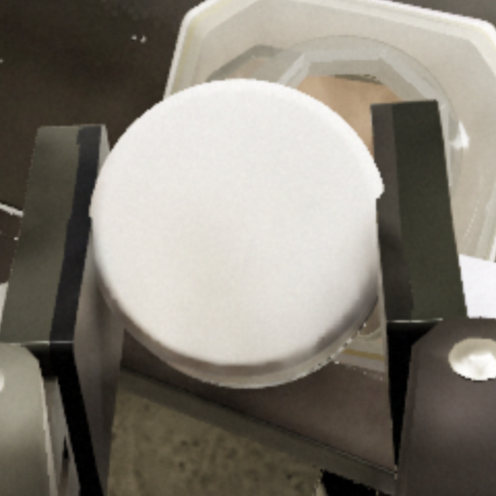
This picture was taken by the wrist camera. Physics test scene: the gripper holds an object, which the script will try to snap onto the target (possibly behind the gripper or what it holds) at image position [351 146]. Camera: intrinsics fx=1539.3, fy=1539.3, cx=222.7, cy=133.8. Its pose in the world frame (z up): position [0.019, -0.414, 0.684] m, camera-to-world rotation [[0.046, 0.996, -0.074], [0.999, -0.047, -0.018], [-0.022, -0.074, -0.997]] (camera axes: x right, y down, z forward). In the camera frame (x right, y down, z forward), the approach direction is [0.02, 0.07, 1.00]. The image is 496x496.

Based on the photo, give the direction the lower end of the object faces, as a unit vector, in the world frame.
[0.09, 0.05, -0.99]
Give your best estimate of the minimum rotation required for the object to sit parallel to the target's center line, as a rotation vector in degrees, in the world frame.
[-3, 5, 0]
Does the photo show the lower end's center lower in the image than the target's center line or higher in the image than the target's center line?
Lower
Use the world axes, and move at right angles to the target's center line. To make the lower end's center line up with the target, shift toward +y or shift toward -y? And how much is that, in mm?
+y, 13.2 mm
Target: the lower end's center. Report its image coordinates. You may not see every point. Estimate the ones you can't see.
(249, 247)
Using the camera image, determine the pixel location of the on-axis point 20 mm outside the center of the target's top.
(362, 135)
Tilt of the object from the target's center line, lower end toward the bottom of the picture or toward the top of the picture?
Down
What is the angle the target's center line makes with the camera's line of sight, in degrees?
5 degrees
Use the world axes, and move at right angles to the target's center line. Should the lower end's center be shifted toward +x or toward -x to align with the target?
-x
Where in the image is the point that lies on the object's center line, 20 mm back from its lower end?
(236, 229)
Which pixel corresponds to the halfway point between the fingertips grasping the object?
(246, 180)
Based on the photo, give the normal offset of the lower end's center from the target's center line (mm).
17.8 mm
